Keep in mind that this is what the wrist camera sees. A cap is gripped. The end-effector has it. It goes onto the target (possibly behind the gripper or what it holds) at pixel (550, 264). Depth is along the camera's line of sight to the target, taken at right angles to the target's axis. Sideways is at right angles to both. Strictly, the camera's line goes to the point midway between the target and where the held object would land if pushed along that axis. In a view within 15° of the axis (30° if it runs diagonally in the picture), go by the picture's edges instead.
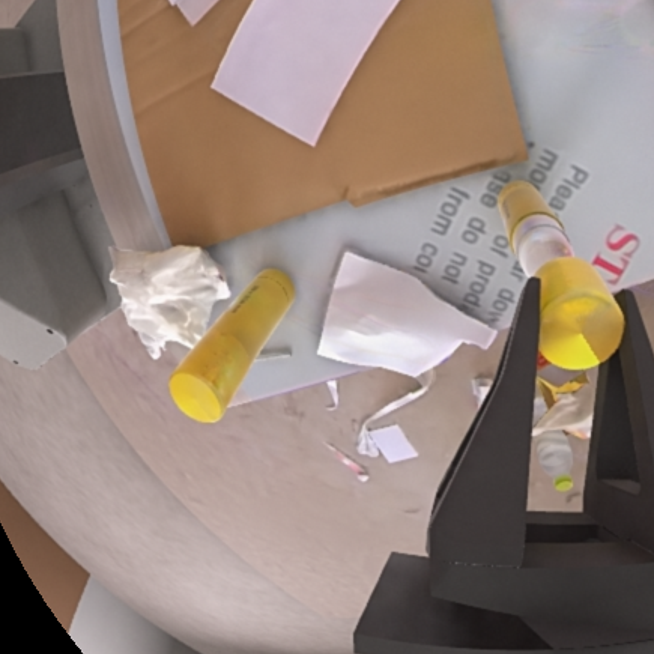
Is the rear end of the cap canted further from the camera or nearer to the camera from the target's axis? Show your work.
Leading end at (566, 292)
20 mm back along its center line: (576, 318)
If it were straight, that would be at (580, 321)
The difference has a component of 4.1 px nearer to the camera
At about 2.78 px/mm, that's 4.1 / 2.78 = 1.5 mm
Its rear end leans asin(1.5 / 20) = 4° that way, so its leading end points further from the camera
Answer: nearer

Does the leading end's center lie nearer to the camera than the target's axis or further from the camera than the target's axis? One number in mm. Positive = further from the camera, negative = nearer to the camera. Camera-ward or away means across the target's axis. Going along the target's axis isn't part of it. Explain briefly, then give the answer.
Leading end at (566, 292), target at (550, 264)
Gap along the axis ≈ 17.6 mm
Pushed straight on, it lands at (555, 272)
Its miss has a component of 9.1 px further from the camera
Scale that way ≈ 2.4 px/mm
Offset = 9.1 / 2.4 = 3.8 mm
Answer: 3.8

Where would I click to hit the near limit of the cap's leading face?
(550, 260)

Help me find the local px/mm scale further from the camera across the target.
2.4

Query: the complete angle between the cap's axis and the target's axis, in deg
5 deg
